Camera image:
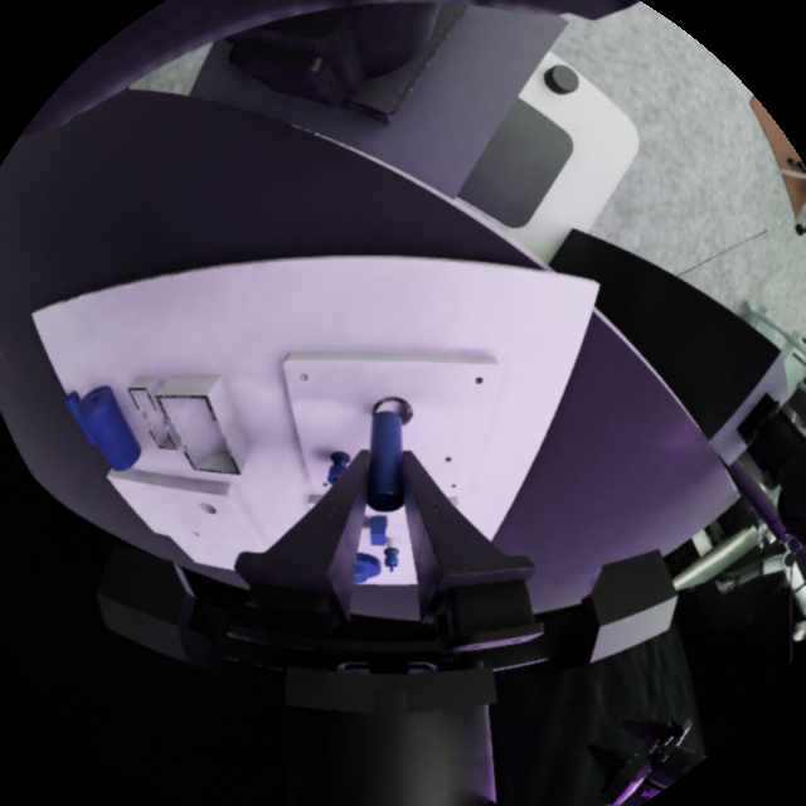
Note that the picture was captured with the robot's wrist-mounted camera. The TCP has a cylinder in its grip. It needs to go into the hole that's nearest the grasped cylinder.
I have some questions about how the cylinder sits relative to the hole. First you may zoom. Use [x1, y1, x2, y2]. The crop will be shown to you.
[330, 350, 510, 530]
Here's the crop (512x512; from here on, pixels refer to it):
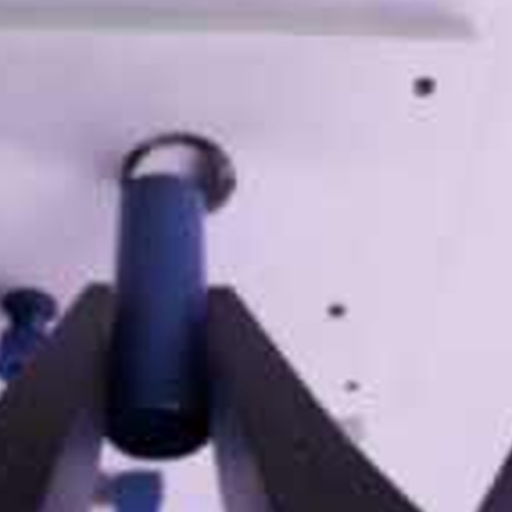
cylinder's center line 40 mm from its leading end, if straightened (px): (158,383)

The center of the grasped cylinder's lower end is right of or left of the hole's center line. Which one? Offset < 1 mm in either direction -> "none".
left
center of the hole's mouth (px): (177,179)
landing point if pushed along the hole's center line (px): (161,165)
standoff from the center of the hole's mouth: 10.7 mm

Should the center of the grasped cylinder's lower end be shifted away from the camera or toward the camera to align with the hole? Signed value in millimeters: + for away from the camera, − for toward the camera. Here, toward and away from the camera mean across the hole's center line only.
3.5
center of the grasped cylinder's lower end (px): (160,203)
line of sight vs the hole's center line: 41°
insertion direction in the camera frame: [-0.03, -0.63, 0.78]

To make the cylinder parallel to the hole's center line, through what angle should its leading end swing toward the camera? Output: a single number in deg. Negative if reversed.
-1

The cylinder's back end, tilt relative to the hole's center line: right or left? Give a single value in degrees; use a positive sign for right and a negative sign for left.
0

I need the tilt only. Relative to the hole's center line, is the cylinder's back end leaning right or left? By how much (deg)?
0°
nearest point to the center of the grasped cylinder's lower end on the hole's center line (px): (177,217)
